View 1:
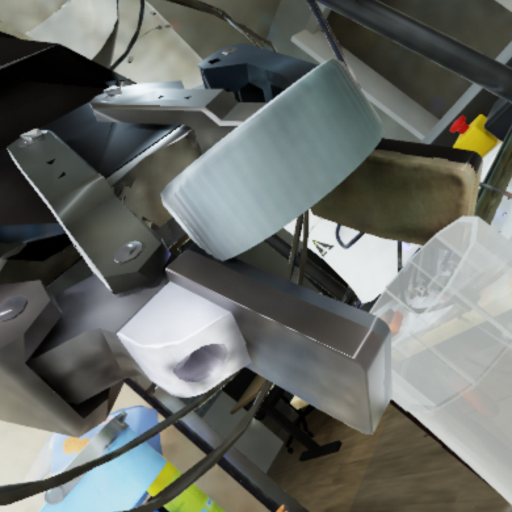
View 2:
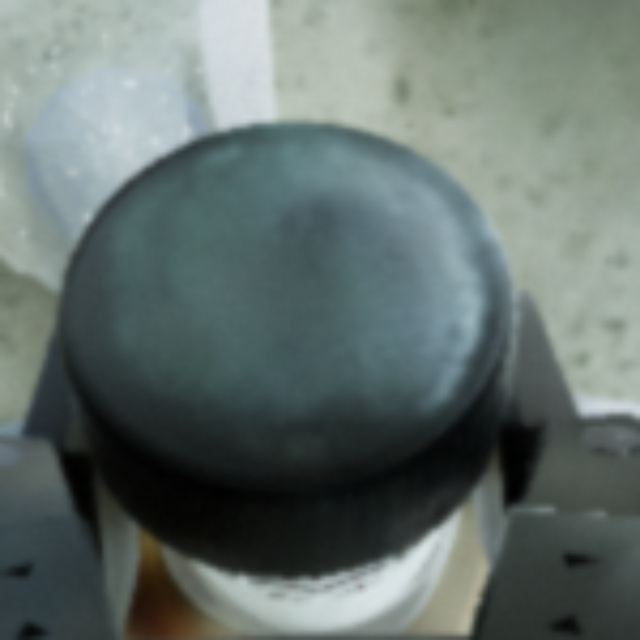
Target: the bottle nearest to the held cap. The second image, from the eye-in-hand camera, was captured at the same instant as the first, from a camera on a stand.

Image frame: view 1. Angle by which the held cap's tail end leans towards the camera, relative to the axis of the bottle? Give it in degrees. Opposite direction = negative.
17

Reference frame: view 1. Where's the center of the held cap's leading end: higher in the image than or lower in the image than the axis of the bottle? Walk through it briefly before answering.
Leading end at (294,192), bottle at (409,288)
Gap along the axis ≈ 28.3 mm
Pushed straight on, it lands at (411,285)
Its miss has a component of 3.6 px up in the image
Scale that way ≈ 5.35 px/mm
Offset = 3.6 / 5.35 = 0.7 mm
Answer: higher

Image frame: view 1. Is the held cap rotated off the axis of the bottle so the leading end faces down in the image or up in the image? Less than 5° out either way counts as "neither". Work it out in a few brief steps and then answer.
Leading end at (294,192)
10 mm back along its center line: (262,150)
If it were straight, that would be at (254,160)
The difference has a component of 12.4 px up in the image
At about 5.26 px/mm, that's 12.4 / 5.26 = 2.4 mm
Its tail end leans asin(2.4 / 10) = 14° that way, so its leading end points down in the image
Answer: down
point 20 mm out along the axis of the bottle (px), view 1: (325,221)
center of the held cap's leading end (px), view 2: (290,386)
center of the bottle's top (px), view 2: (301,435)
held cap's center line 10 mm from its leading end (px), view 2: (285,326)
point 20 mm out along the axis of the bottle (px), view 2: (298,403)
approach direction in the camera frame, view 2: [0.12, 0.17, 0.98]
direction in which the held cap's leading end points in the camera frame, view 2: [0.13, 0.52, 0.85]
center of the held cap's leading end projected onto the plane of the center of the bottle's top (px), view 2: (295,434)

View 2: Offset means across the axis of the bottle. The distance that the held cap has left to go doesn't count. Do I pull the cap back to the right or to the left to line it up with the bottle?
right
